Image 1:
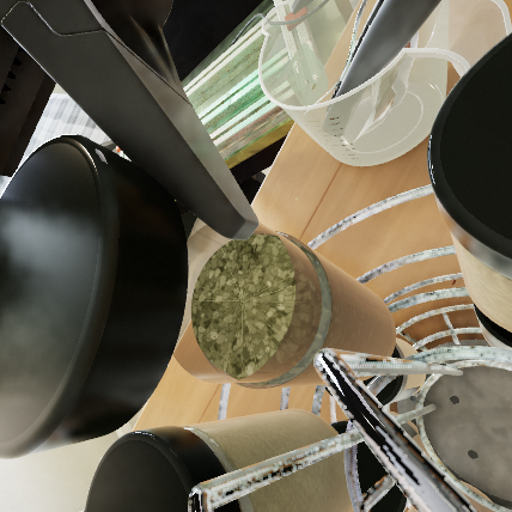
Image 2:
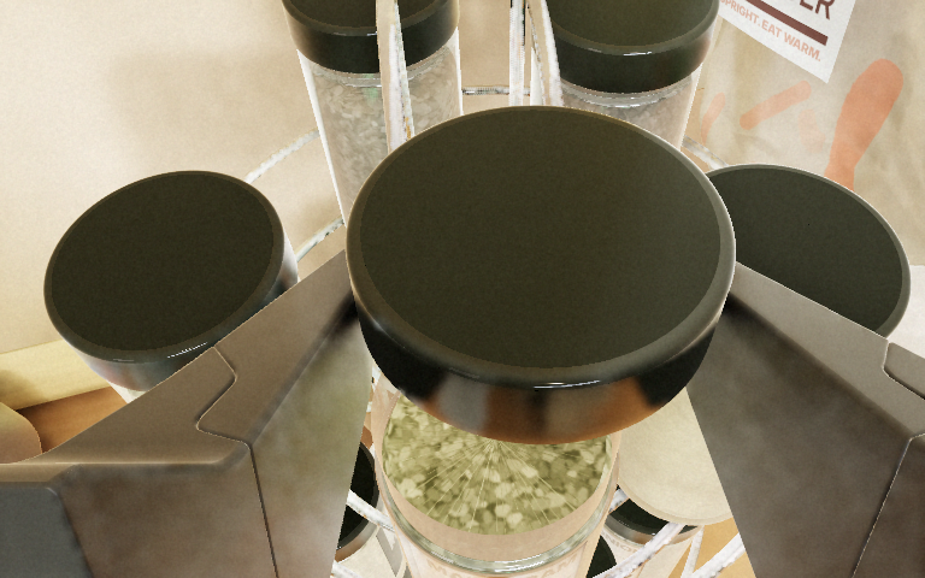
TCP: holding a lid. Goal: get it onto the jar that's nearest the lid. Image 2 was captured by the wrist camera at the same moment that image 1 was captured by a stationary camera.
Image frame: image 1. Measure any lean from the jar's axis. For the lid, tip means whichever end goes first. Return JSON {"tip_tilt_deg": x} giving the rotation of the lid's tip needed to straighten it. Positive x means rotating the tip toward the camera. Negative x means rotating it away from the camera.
{"tip_tilt_deg": 4}
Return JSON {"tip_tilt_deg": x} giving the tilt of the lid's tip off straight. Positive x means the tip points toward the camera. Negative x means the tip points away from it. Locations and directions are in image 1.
{"tip_tilt_deg": -4}
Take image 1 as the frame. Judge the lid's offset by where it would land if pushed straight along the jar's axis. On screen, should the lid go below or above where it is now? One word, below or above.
above
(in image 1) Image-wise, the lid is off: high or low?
Low
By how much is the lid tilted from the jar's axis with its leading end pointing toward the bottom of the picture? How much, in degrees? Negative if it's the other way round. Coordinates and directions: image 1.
-4
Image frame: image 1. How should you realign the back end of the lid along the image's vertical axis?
Tilt it up
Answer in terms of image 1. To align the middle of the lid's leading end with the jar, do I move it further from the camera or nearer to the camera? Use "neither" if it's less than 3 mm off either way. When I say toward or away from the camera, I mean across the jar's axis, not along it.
neither
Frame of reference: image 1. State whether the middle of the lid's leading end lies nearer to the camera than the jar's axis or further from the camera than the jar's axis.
further
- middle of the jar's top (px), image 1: (242, 301)
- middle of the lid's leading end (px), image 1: (91, 289)
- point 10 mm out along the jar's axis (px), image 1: (219, 294)
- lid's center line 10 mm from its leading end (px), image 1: (31, 280)
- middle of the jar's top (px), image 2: (495, 436)
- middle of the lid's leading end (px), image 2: (533, 287)
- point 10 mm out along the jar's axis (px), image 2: (495, 411)
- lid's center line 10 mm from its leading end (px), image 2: (536, 233)
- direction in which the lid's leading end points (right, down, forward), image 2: [0.03, 0.64, 0.77]
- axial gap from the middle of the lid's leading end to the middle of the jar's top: 41.8 mm
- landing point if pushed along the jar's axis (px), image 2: (526, 424)
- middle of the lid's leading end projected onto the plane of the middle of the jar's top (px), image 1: (233, 320)
